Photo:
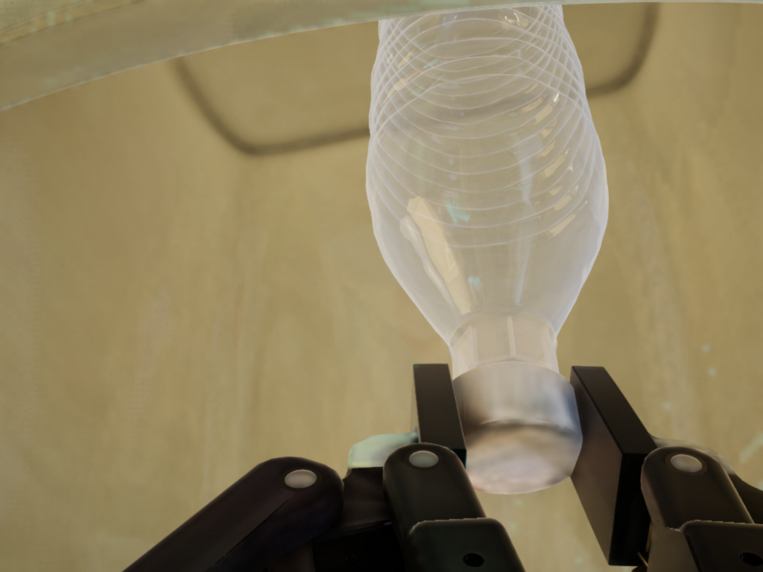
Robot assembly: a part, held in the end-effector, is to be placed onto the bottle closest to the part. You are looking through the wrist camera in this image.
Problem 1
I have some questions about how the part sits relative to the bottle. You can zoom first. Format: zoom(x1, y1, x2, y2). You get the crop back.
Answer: zoom(400, 300, 610, 510)
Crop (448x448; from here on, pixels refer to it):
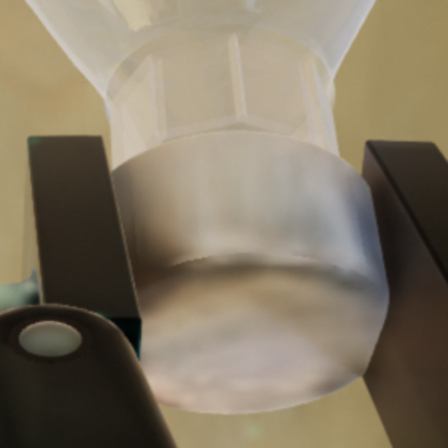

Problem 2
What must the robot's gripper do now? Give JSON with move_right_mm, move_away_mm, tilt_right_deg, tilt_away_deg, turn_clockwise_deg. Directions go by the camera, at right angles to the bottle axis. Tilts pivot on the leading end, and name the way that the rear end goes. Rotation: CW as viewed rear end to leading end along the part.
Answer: {"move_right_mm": 0.5, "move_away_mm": 4.4, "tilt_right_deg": -1, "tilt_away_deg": 0, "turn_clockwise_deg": 0}

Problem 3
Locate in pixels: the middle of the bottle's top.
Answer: (228, 184)

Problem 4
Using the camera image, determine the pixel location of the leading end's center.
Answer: (226, 215)

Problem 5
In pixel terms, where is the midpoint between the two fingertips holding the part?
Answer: (225, 229)

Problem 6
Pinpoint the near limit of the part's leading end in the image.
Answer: (216, 124)

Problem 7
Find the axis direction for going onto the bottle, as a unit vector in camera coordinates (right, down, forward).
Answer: [0.02, -0.73, 0.68]

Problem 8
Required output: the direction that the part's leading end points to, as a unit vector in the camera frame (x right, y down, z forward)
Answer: [0.01, -0.73, 0.69]

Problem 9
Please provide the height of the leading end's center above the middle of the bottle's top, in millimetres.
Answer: 6.7

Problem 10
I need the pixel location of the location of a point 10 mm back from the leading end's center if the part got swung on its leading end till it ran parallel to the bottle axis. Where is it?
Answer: (235, 304)

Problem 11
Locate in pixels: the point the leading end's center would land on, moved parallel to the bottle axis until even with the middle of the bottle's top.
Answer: (220, 159)
